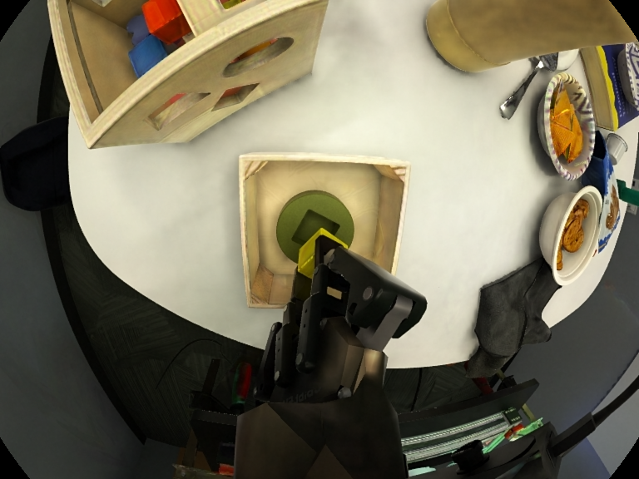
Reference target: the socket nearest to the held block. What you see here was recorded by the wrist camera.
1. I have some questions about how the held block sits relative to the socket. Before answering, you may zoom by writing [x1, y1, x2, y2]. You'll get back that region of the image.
[270, 170, 380, 280]
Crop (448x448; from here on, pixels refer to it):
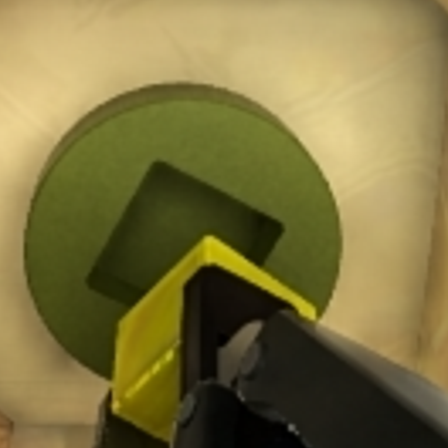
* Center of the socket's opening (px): (184, 255)
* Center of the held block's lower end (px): (216, 315)
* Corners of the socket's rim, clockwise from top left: (155, 156), (287, 225), (211, 347), (82, 284)
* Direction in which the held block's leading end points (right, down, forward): [-0.01, -0.58, 0.82]
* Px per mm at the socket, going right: 4.4
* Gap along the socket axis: 23 mm
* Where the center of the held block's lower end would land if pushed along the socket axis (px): (206, 277)
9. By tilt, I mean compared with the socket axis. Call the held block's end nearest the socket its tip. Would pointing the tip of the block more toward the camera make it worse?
Yes
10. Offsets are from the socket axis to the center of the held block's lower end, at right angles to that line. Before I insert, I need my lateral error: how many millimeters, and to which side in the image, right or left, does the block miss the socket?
4 mm, right
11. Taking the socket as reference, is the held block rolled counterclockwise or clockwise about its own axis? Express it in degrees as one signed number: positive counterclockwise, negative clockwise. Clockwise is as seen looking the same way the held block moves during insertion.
-10
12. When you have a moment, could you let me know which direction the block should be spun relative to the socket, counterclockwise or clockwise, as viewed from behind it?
Counterclockwise
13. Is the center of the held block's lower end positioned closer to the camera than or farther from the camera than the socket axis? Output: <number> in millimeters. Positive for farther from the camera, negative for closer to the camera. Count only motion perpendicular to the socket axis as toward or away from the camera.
6
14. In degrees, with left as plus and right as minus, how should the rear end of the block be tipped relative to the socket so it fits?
-7°
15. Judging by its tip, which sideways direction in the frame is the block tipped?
Right
